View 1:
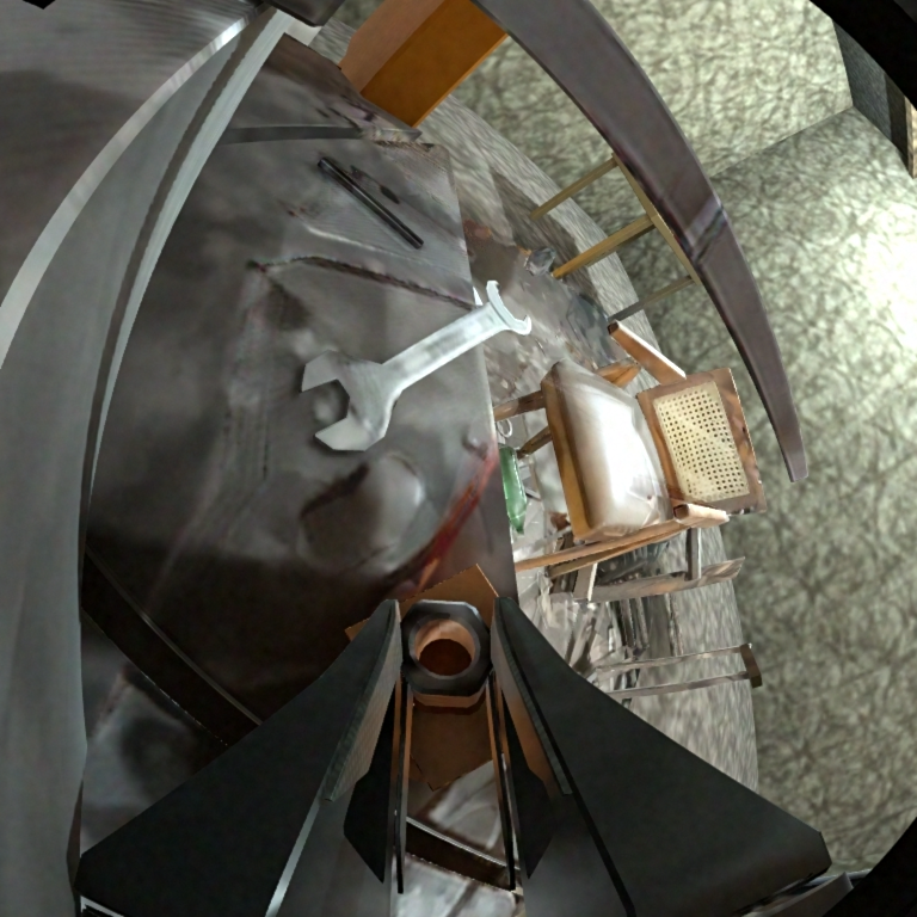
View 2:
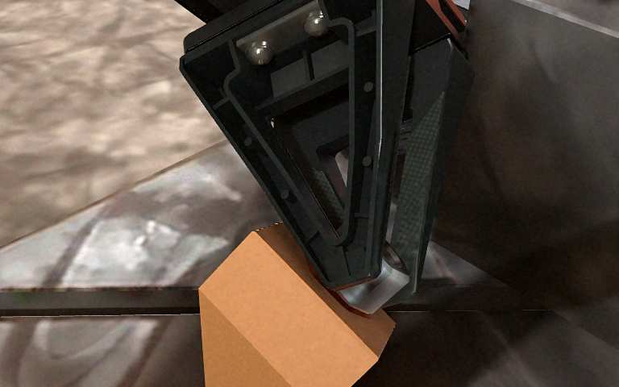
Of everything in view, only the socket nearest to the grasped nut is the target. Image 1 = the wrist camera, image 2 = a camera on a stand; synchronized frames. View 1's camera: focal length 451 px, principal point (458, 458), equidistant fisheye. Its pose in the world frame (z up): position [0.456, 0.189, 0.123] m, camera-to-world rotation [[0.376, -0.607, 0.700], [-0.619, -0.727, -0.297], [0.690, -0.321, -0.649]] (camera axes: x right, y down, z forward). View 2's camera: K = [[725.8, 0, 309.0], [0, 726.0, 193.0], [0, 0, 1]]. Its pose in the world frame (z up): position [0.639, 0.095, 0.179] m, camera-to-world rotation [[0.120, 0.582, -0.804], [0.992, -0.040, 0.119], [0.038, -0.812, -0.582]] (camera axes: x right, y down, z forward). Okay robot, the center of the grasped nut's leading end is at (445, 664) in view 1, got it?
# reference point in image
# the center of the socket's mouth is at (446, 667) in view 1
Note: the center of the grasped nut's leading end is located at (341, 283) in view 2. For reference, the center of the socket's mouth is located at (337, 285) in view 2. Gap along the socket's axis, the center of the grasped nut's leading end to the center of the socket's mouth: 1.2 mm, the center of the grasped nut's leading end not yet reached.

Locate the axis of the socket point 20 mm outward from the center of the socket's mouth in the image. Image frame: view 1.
(445, 647)
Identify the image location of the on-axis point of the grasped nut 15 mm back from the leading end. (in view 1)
(444, 646)
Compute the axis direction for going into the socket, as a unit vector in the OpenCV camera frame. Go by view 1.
[-0.01, 0.62, 0.79]
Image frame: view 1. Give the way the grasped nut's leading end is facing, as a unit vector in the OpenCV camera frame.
[-0.01, 0.66, 0.75]
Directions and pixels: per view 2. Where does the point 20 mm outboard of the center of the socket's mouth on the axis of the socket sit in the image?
(387, 234)
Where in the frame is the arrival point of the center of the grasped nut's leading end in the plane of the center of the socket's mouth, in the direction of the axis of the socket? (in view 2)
(338, 286)
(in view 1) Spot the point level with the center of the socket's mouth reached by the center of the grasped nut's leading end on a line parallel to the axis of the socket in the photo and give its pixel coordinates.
(445, 665)
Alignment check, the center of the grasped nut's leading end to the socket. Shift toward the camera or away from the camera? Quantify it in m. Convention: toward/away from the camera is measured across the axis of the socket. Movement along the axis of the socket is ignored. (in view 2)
Away, 0.0001 m
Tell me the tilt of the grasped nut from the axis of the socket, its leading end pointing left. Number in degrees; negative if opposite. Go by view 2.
+3
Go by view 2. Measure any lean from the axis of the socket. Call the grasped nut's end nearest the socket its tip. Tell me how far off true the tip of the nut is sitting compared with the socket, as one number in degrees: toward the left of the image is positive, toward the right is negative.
3°
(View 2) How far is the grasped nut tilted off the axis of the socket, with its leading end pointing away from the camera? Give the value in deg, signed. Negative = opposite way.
+1
